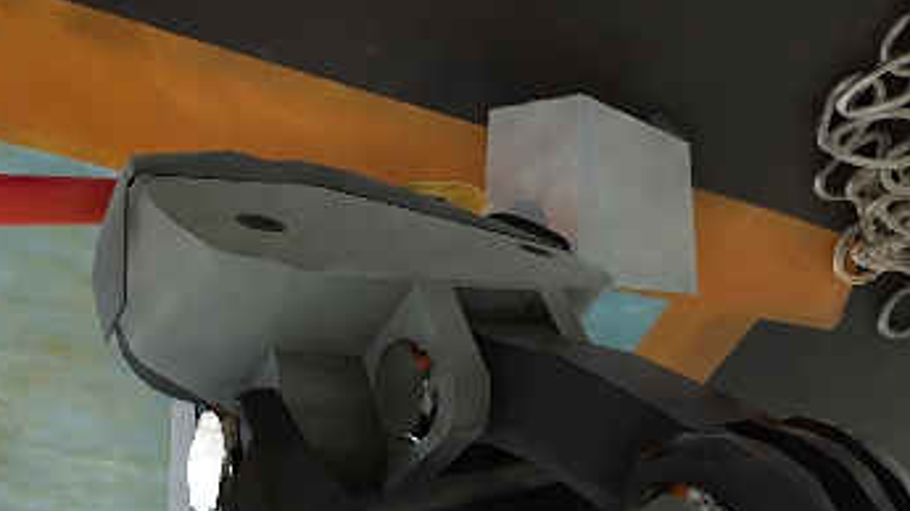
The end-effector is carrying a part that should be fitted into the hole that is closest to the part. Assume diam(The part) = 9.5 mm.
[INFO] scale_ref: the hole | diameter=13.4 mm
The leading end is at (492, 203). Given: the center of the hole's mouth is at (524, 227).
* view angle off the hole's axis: 38°
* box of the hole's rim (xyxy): [502, 198, 548, 256]
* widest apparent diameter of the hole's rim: 58 px
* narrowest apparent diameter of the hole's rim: 46 px
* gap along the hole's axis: 8 mm
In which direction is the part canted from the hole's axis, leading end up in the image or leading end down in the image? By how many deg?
up, 8°
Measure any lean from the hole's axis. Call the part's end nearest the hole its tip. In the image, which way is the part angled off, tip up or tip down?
Tip up
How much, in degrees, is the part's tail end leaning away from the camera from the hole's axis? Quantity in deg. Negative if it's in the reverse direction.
-2
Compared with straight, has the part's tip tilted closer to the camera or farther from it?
Farther from the camera.
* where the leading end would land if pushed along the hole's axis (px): (514, 208)
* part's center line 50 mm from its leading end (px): (313, 201)
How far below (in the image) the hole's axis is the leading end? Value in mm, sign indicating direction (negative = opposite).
-4
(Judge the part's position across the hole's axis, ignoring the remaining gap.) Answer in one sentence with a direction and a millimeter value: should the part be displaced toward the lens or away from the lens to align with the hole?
It should be displaced 4 mm toward the lens.
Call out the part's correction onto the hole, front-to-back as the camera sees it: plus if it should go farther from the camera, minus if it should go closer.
-4 mm
